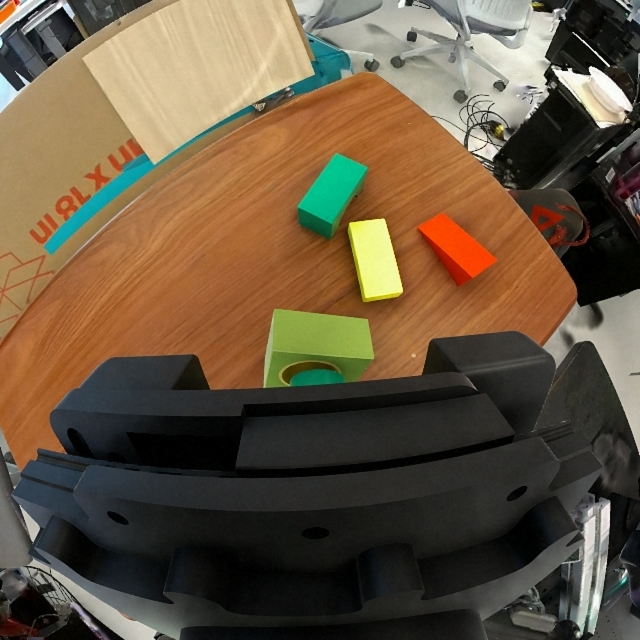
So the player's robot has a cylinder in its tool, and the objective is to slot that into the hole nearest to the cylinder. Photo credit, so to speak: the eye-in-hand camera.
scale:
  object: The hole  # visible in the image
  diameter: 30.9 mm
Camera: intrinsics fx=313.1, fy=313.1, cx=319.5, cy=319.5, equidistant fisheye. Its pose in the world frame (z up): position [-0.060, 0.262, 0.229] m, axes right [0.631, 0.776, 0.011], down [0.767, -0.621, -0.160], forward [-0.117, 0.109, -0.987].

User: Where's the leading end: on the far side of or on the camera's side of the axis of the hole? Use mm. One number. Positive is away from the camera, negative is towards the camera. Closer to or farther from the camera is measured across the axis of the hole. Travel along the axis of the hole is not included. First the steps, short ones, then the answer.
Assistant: Leading end at (317, 380), hole at (310, 376)
Gap along the axis ≈ 3.0 mm
Pushed straight in, it lands at (317, 376)
Its miss has a component of 0.2 px away from the camera
Scale that way ≈ 0.84 px/mm
Offset = 0.2 / 0.84 = 0.2 mm
=> 0.2

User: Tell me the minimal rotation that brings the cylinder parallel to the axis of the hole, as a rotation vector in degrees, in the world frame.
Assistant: [-1, -1, 0]

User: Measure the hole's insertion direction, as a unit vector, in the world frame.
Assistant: [-0.71, 0.52, -0.47]

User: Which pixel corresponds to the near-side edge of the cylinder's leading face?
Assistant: (317, 368)

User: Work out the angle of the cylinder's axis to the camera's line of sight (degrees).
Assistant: 65°

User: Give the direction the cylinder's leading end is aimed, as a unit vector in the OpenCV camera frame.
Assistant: [-0.05, -0.81, 0.58]
